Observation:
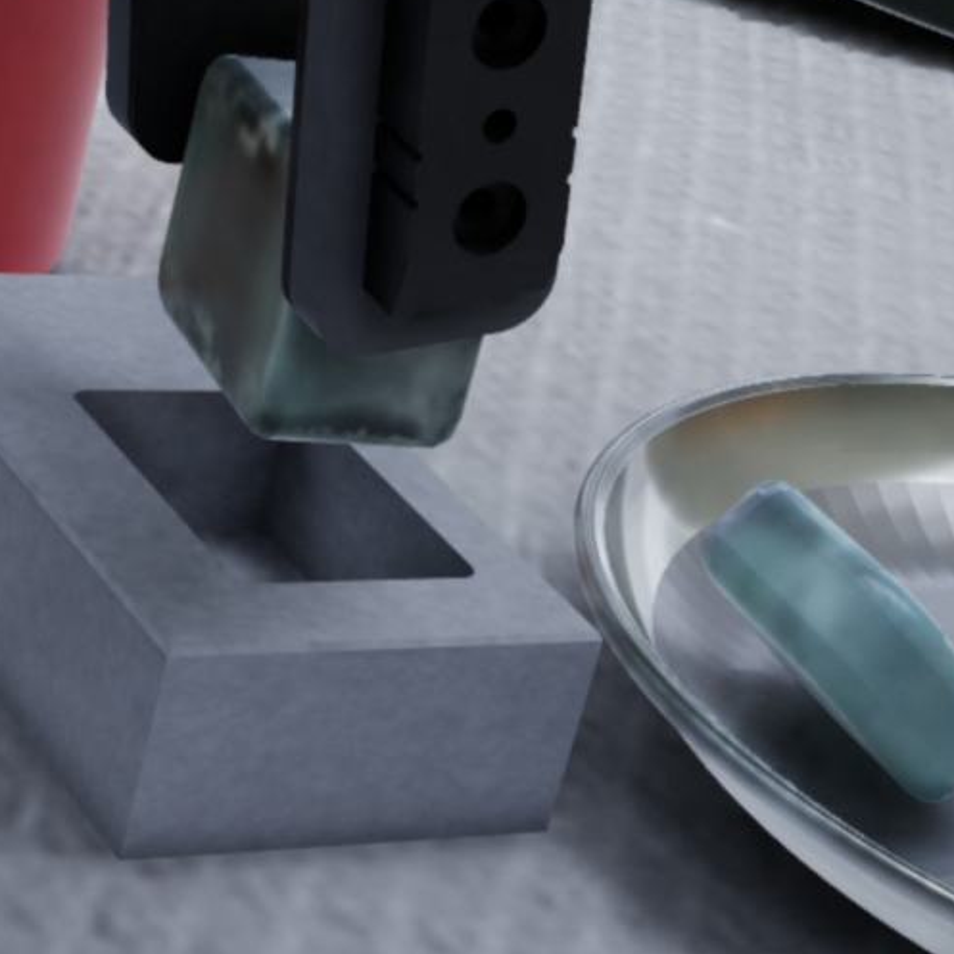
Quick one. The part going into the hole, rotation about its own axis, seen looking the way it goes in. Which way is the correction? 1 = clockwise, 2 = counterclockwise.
2
